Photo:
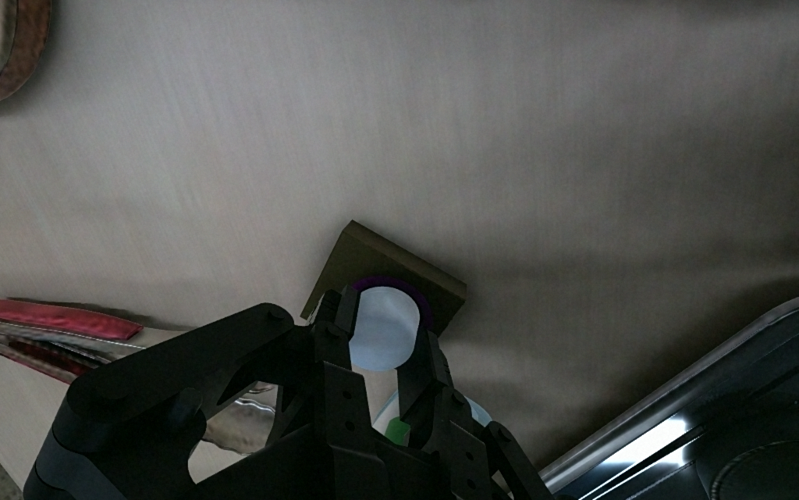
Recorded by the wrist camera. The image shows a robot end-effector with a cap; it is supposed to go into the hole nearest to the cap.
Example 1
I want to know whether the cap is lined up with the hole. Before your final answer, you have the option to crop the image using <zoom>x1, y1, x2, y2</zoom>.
<zoom>310, 240, 440, 370</zoom>
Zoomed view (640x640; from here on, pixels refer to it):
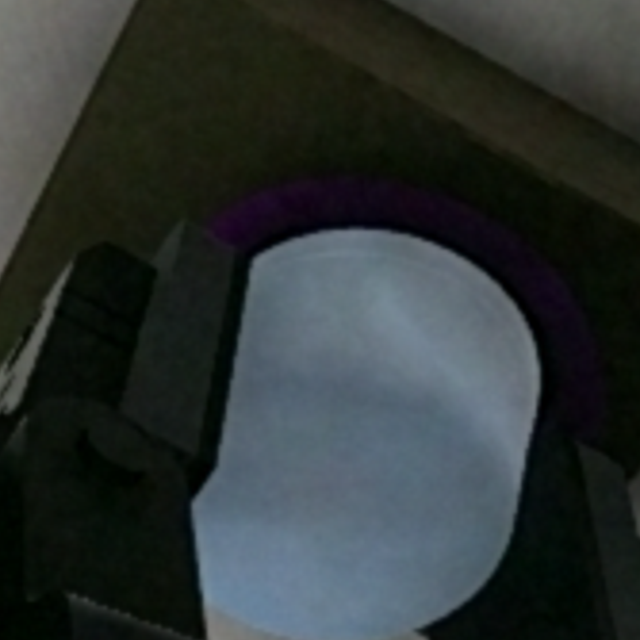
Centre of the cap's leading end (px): x=366, y=372
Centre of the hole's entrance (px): x=375, y=379
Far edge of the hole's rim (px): x=322, y=517
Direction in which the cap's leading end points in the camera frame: [0.06, -0.46, 0.89]
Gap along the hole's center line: 0.53 cm
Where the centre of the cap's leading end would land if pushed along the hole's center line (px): x=377, y=342

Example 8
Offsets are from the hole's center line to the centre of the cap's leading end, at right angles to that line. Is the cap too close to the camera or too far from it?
Too close

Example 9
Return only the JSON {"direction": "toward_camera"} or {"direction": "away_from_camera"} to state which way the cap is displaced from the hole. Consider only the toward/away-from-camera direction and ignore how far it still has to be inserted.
{"direction": "toward_camera"}
